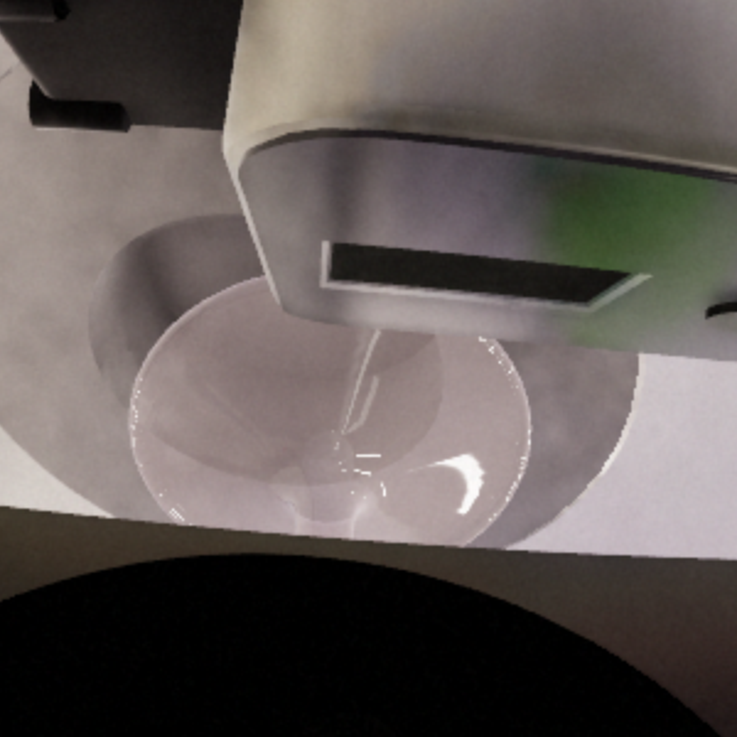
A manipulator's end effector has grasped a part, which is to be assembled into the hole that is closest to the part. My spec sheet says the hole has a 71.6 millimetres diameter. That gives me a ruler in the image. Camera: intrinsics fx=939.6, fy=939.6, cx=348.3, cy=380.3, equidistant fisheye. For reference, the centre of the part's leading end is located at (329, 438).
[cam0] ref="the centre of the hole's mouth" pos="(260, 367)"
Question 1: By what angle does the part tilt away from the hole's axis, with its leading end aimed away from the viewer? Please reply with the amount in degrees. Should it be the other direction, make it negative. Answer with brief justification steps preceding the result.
Leading end at (329, 438)
10 mm back along its center line: (327, 477)
If it were straight, that would be at (318, 481)
The difference has a component of 6.1 px toward the viewer
At about 3.69 px/mm, that's 6.1 / 3.69 = 1.7 mm
Its back end leans asin(1.7 / 10) = 10° that way, so its leading end points away from the viewer
=> 10
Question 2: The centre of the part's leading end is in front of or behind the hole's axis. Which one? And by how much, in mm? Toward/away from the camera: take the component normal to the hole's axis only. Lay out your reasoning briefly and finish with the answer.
Leading end at (329, 438), hole at (260, 367)
Gap along the axis ≈ 19.0 mm
Pushed straight in, it lands at (347, 364)
Its miss has a component of 27.7 px toward the viewer
Scale that way ≈ 3.66 px/mm
Offset = 27.7 / 3.66 = 7.6 mm
=> In front, 7.6 mm
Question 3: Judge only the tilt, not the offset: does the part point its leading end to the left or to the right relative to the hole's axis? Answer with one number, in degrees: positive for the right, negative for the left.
-6
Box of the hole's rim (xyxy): [87, 214, 444, 484]
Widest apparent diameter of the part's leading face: 396 px
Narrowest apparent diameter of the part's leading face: 304 px
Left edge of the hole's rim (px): (87, 315)
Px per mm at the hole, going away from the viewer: 3.6
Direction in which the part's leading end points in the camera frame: [0.02, -0.60, 0.80]
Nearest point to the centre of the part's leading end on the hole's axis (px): (235, 438)
